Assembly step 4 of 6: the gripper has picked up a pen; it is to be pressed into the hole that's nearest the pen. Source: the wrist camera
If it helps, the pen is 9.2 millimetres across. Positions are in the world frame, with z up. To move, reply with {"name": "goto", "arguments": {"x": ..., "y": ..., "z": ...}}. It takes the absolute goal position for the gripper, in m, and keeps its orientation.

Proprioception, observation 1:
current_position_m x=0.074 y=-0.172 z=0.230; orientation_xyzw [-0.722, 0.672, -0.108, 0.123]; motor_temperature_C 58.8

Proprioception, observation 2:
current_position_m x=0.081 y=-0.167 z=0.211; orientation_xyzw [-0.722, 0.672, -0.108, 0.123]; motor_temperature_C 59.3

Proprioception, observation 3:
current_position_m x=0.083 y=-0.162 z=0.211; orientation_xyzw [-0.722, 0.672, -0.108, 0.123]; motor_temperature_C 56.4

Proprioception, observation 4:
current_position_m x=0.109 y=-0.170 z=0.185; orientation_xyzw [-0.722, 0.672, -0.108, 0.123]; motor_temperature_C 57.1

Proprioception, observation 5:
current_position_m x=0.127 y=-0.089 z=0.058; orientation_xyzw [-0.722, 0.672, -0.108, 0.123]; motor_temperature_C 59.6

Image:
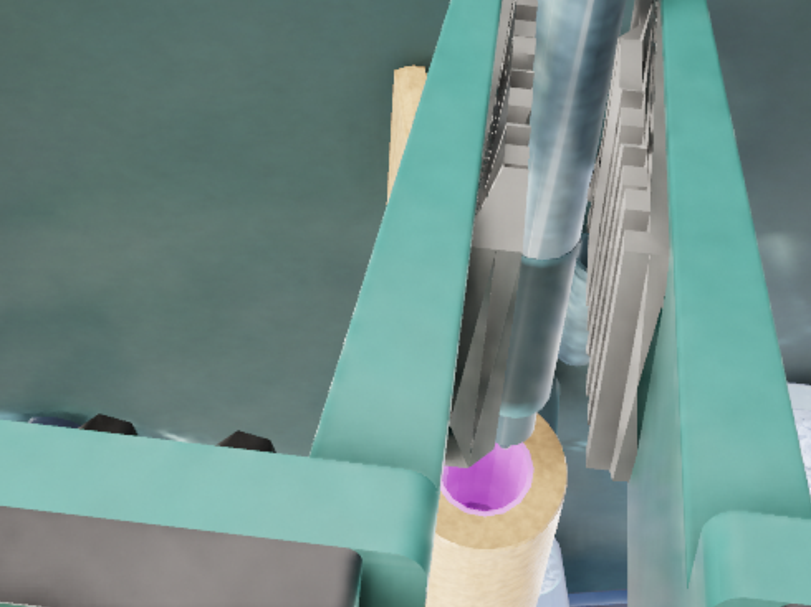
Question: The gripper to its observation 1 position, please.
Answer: {"name": "goto", "arguments": {"x": 0.074, "y": -0.172, "z": 0.230}}

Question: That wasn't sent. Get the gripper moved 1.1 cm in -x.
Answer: {"name": "goto", "arguments": {"x": 0.116, "y": -0.089, "z": 0.058}}
